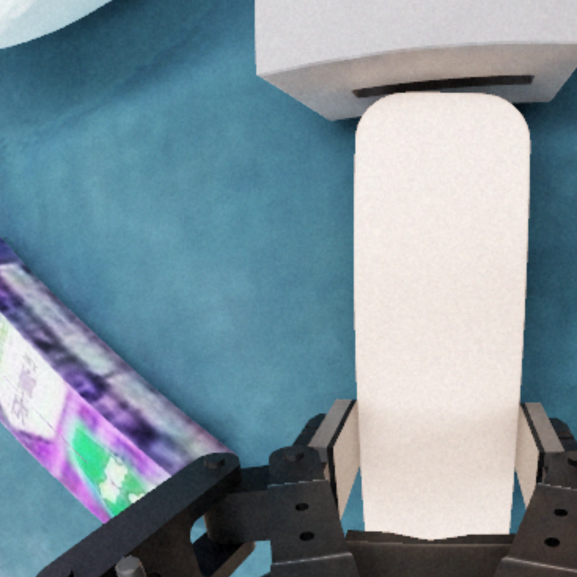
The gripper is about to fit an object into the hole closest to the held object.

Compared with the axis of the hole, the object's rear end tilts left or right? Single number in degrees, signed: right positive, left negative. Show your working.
Leading end at (443, 94)
50 mm back along its center line: (440, 260)
If it were straight, that would be at (456, 259)
The difference has a component of 16.0 px left
At about 3.39 px/mm, that's 16.0 / 3.39 = 4.7 mm
Its rear end leans asin(4.7 / 50) = 5° that way, so its leading end points right
Answer: -5
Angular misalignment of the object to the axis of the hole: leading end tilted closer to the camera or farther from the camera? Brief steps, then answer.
If it were straight, the object would be seen about 76° from end-on
It's seen about 74° from end-on
Its rear end leans 76 - 74 = 2° closer to the camera, so its leading end points farther from the camera
Answer: Farther
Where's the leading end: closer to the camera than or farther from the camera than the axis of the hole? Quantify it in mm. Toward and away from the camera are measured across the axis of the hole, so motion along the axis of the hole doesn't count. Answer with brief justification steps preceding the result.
Leading end at (443, 94), hole at (443, 84)
Gap along the axis ≈ 4.2 mm
Pushed straight in, it lands at (442, 81)
Its miss has a component of 2.6 px closer to the camera
Scale that way ≈ 0.86 px/mm
Offset = 2.6 / 0.86 = 3.0 mm
Answer: Closer, 3.0 mm
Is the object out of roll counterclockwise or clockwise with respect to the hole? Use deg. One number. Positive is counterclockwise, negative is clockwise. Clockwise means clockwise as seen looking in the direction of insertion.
-2
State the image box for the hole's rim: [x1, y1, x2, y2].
[349, 74, 536, 98]
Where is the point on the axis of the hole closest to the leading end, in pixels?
(444, 97)
